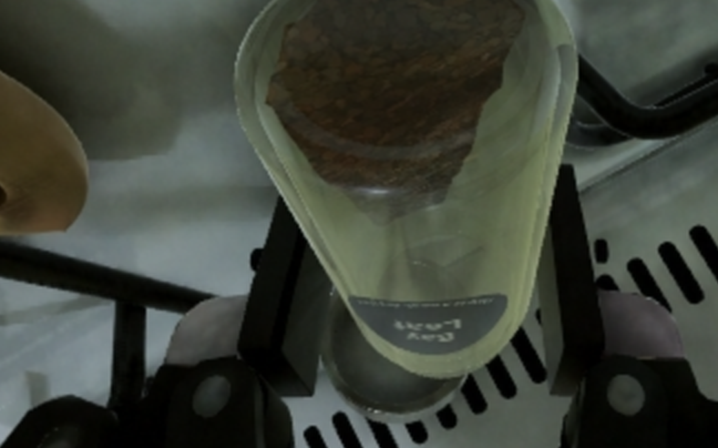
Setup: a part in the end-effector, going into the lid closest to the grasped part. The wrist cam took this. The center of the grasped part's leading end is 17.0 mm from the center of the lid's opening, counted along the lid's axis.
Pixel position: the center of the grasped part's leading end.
(443, 298)
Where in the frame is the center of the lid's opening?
(398, 327)
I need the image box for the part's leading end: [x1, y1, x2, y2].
[368, 230, 518, 378]
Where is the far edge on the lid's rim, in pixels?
(400, 260)
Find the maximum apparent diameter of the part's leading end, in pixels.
151 px
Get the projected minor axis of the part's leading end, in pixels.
147 px
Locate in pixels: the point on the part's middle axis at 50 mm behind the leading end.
(428, 203)
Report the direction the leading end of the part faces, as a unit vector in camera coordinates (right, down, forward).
[0.04, 0.58, 0.81]
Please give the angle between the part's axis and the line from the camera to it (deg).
19.5°
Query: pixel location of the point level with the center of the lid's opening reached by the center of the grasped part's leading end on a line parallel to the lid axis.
(441, 320)
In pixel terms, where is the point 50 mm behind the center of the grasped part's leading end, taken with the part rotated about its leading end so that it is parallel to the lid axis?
(452, 199)
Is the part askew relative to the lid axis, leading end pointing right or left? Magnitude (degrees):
Right, 5.0°
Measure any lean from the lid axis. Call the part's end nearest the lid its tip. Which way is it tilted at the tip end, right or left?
right
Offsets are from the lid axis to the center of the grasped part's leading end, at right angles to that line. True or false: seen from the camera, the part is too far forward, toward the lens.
False
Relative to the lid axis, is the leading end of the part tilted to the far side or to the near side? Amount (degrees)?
Far side, 0.7°
